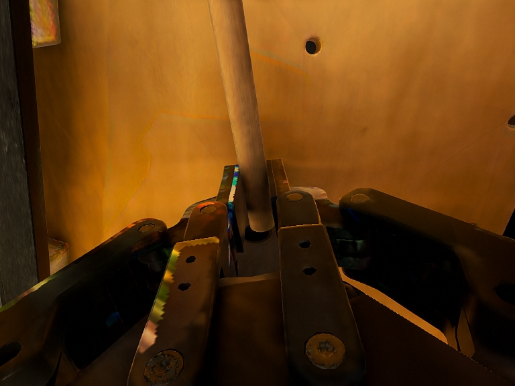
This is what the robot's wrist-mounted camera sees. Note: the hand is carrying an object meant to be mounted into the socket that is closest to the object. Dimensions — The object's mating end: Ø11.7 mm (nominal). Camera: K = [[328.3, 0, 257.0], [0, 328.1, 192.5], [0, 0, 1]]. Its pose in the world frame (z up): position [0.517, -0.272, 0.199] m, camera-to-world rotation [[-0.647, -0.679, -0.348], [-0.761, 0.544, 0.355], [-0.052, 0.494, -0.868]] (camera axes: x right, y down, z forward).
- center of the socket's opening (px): (255, 232)
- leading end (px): (262, 225)
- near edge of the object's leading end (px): (263, 232)
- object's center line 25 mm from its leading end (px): (254, 177)
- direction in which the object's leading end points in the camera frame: [0.15, 0.88, 0.46]
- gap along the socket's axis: 3.8 mm
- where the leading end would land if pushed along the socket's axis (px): (263, 232)
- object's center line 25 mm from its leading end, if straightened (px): (258, 177)

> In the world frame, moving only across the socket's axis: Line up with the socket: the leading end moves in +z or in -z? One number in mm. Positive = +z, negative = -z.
0.4

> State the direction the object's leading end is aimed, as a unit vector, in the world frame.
[-0.85, 0.53, 0.03]

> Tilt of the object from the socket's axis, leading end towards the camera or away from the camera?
towards

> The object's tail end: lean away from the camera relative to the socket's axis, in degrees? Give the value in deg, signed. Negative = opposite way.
2

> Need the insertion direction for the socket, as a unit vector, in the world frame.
[-0.81, 0.58, 0.00]

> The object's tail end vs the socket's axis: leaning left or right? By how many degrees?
3° left

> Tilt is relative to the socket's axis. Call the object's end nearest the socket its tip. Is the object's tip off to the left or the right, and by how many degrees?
The right, 3°
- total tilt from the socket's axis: 4°
